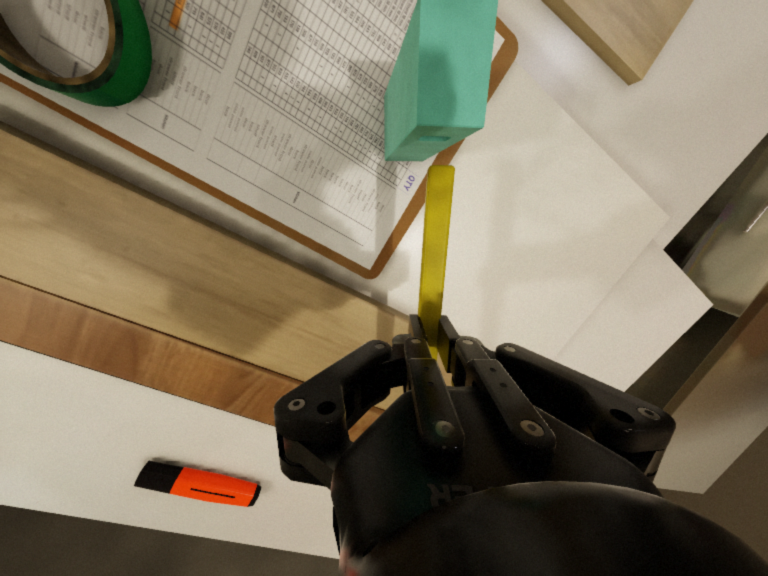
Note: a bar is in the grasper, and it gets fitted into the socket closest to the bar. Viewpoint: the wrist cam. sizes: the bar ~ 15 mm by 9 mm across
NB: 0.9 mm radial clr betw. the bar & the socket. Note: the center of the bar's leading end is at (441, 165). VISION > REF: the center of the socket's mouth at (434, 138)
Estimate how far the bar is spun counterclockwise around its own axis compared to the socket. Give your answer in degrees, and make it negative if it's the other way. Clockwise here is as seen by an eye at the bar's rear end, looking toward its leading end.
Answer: +10
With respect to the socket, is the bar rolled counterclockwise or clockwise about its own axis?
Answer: Counterclockwise
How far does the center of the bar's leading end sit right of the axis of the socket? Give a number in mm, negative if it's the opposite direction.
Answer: +4.7
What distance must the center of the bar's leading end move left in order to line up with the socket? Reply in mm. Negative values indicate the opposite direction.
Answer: +4.7
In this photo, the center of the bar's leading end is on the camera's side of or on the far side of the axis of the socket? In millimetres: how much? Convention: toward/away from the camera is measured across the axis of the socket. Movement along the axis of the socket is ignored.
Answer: Can't tell exactly from this view: somewhere between 5.0 mm to the camera's side and 5.0 mm to the far side. I'd look again from closer, or from another side.
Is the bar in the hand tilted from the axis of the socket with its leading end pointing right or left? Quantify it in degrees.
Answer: Right, 1°
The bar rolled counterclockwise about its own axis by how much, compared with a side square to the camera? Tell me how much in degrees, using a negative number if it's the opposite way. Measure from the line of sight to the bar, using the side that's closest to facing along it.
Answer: -10
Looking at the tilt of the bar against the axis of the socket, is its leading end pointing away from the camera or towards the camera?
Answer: Away
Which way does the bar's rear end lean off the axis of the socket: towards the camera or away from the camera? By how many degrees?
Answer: Towards, 4°
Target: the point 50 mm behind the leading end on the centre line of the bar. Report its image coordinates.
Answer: (434, 253)
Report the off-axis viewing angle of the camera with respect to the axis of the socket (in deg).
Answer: 78°
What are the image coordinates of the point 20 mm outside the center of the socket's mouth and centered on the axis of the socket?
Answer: (432, 178)
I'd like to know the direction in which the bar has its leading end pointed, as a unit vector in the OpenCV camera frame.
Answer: [0.02, -0.96, -0.27]
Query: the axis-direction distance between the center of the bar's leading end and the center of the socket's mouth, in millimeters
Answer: 13.4 mm
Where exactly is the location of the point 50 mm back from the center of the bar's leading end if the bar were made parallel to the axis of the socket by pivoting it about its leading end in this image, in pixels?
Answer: (435, 252)
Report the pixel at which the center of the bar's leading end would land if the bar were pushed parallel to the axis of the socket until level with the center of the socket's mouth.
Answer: (442, 139)
